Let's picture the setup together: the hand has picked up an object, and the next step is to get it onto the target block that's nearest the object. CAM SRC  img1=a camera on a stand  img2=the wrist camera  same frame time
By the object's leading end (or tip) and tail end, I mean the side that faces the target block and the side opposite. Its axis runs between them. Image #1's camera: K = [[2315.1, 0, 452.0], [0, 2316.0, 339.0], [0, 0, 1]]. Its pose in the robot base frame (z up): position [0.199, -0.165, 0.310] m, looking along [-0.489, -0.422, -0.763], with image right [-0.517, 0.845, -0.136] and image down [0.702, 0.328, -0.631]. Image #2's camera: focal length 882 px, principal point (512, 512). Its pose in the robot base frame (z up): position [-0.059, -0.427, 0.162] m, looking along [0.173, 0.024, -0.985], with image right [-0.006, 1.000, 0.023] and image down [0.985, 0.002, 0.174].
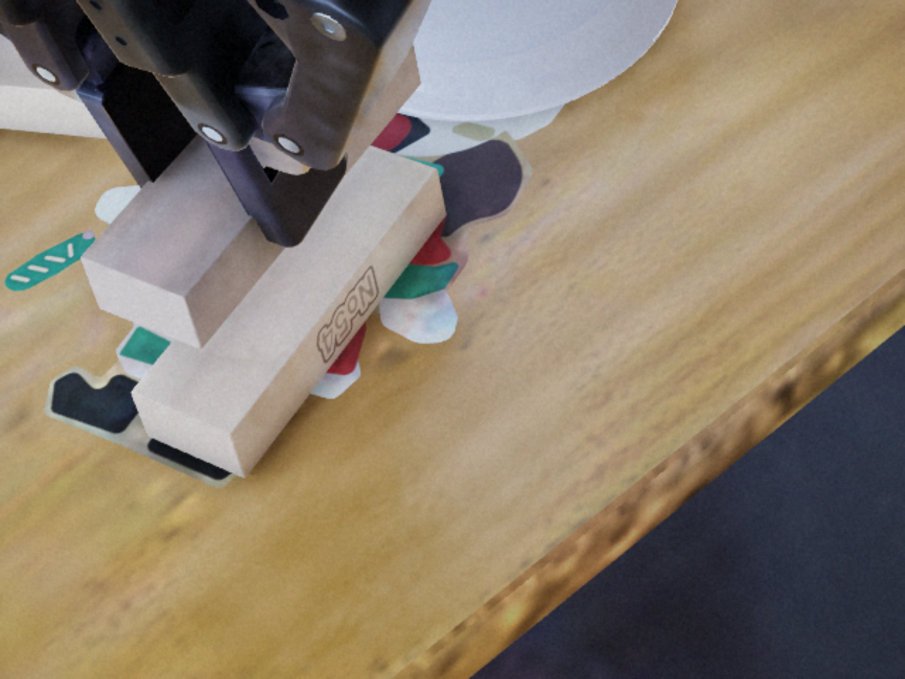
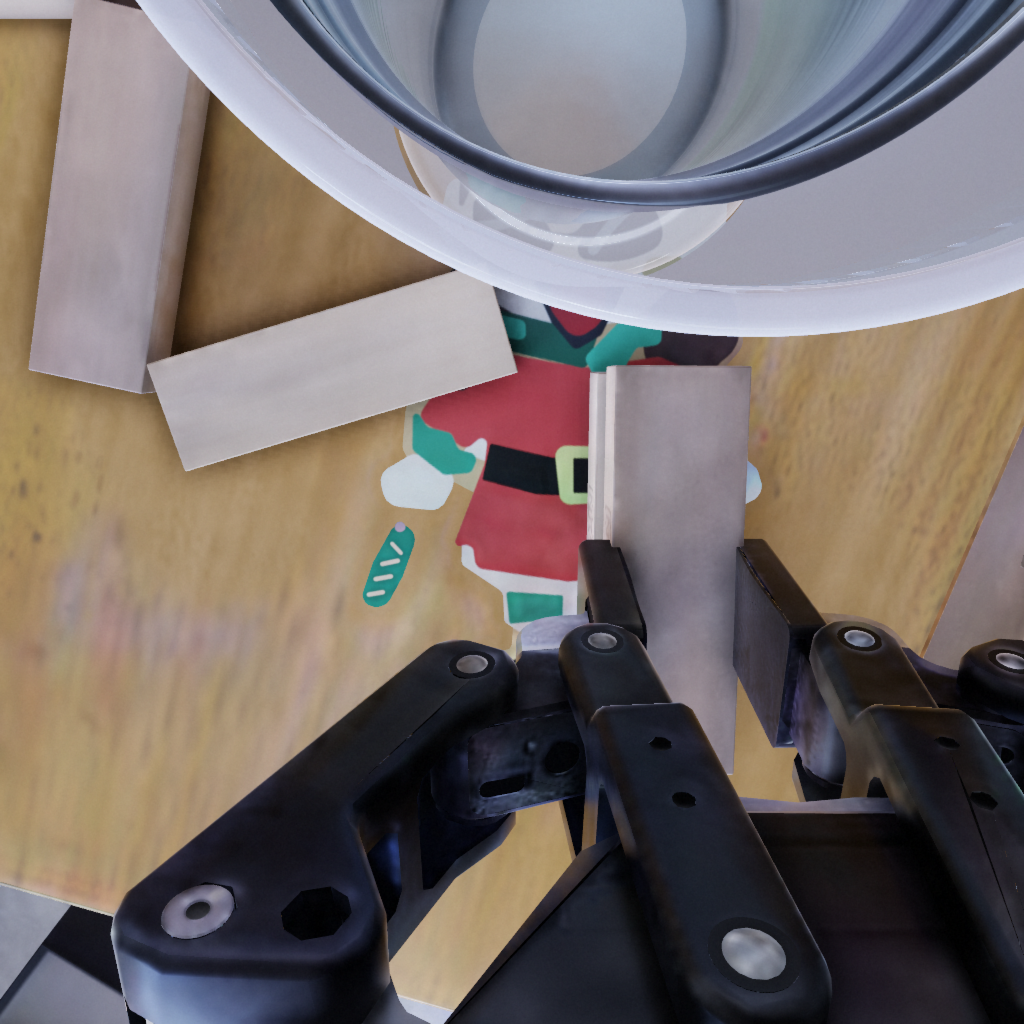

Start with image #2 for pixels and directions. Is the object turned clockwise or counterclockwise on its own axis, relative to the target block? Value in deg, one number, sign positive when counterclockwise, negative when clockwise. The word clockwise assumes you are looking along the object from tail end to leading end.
0
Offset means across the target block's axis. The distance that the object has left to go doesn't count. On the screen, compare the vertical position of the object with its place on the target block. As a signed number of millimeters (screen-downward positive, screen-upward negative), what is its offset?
-1.4 mm
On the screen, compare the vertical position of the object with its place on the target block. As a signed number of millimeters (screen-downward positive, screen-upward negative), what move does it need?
+1.4 mm
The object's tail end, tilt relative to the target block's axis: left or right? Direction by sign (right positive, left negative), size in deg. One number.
-1
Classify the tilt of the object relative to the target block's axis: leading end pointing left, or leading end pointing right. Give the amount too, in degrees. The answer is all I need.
Right, 1 deg
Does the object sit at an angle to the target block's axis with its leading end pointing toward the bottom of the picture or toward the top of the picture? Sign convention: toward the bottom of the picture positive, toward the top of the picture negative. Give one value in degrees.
1
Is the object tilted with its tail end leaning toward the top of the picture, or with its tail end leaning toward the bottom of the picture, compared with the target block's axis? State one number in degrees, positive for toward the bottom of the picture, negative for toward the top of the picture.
-1
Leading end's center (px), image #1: (265, 192)
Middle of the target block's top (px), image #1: (288, 276)
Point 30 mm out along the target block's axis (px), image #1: (258, 173)
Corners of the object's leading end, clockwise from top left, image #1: (322, 51), (422, 83), (201, 350), (98, 309)
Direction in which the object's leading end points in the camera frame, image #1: [0.14, 0.65, 0.75]
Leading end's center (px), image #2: (663, 561)
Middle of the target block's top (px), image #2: (647, 544)
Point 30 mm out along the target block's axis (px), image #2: (674, 576)
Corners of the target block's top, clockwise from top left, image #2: (596, 371), (709, 371), (694, 705), (588, 705)
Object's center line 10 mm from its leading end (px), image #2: (672, 572)
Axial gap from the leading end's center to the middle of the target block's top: 2.29 cm
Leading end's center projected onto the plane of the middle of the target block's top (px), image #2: (643, 538)
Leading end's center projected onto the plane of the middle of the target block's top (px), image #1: (288, 270)
